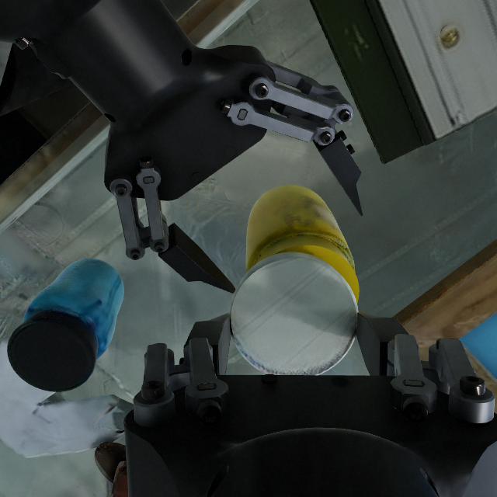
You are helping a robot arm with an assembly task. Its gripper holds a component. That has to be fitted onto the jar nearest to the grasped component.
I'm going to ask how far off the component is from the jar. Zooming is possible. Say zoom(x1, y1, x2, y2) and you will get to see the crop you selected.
zoom(170, 180, 420, 430)
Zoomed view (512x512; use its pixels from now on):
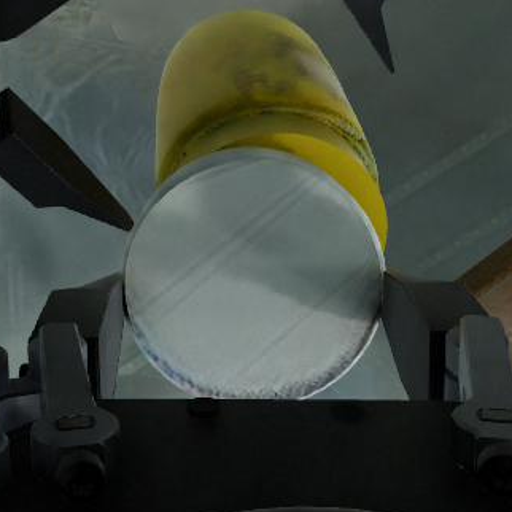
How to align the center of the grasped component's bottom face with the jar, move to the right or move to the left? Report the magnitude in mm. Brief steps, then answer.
Leading end at [249, 265], jar at [275, 235]
Gap along the axis ≈ 7.1 mm
Pushed straight on, it lands at [247, 250]
Its miss has a component of 30.3 px to the left
Scale that way ≈ 4.14 px/mm
Offset = 30.3 / 4.14 = 7.3 mm
Answer: 7.3 mm right
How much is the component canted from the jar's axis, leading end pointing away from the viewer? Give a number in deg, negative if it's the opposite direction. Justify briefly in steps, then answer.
Leading end at [249, 265]
10 mm back along its center line: [250, 278]
If it were straight, that would be at [252, 287]
The difference has a component of 8.6 px toward the viewer
At about 3.78 px/mm, that's 8.6 / 3.78 = 2.3 mm
Its back end leans asin(2.3 / 10) = 13° that way, so its leading end points away from the viewer
Answer: 13
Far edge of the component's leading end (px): [268, 377]
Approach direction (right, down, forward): [0.01, -0.40, 0.92]
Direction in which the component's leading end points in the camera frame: [0.05, -0.18, 0.98]
